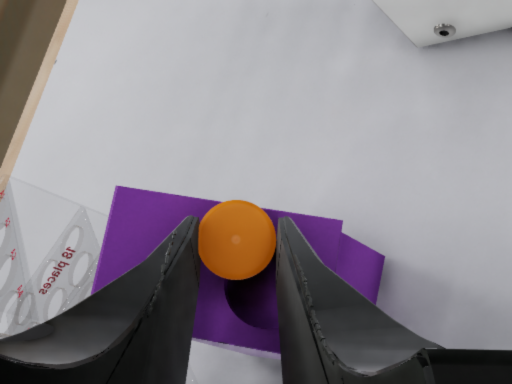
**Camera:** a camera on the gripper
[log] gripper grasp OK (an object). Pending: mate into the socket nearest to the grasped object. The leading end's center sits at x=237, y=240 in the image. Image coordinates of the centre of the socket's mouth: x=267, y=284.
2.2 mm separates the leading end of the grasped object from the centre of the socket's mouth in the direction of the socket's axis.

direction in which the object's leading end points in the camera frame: [0.02, 0.12, 0.99]
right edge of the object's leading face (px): x=276, y=240
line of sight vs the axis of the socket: 5.0°
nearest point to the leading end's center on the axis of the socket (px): x=266, y=283
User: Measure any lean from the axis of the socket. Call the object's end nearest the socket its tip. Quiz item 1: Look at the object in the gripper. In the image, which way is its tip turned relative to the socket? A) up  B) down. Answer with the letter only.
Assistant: A
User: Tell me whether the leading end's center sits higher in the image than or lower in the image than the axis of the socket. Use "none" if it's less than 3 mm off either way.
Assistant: higher
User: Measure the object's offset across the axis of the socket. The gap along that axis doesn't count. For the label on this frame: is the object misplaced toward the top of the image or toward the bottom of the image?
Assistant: Top
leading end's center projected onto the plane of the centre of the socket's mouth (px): x=238, y=241
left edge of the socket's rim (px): x=224, y=284
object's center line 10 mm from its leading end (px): x=236, y=239
